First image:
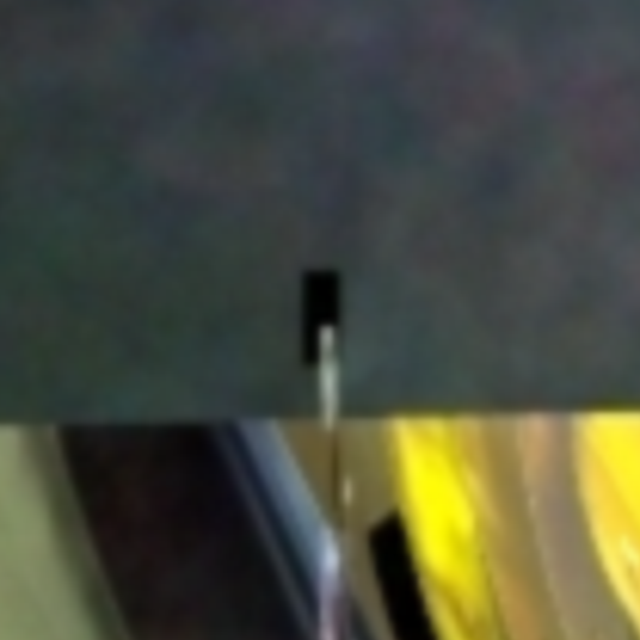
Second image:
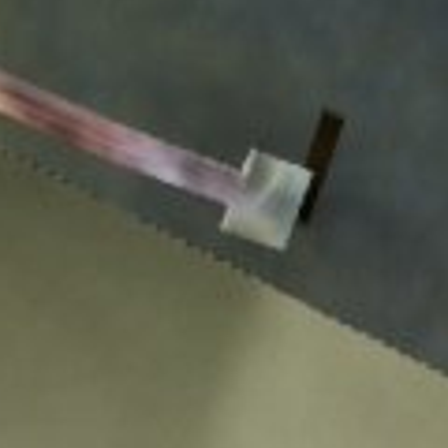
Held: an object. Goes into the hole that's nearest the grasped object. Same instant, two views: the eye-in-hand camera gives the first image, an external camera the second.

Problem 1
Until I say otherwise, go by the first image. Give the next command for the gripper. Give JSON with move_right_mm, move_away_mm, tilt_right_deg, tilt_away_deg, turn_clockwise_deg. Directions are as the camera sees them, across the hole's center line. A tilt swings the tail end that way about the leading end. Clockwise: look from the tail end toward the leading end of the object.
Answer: {"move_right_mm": -0.4, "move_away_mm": -3.9, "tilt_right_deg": 0, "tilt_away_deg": 3, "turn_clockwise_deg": 0}
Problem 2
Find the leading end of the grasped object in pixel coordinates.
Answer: [328, 360]
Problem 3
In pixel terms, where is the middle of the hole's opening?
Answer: [322, 318]
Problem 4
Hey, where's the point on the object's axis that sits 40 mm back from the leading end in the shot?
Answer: [335, 608]
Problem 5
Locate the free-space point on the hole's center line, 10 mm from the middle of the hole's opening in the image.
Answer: [323, 376]
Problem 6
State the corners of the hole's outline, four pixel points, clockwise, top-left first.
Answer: [304, 273], [339, 273], [339, 361], [304, 362]
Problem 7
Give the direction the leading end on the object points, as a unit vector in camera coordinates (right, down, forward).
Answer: [-0.07, -0.33, 0.94]
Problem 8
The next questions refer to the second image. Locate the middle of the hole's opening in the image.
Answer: [315, 168]
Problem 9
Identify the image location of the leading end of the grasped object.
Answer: [295, 210]
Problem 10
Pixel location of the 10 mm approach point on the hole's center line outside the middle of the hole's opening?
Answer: [221, 137]
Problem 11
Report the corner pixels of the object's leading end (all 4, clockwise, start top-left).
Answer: [308, 170], [314, 173], [283, 251], [276, 247]
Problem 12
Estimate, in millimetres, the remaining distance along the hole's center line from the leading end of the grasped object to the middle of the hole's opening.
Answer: 0.9 mm
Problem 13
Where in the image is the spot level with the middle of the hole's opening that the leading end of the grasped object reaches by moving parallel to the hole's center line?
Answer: [303, 213]
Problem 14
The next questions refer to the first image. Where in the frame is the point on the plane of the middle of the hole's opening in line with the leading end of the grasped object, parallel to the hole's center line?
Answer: [328, 355]
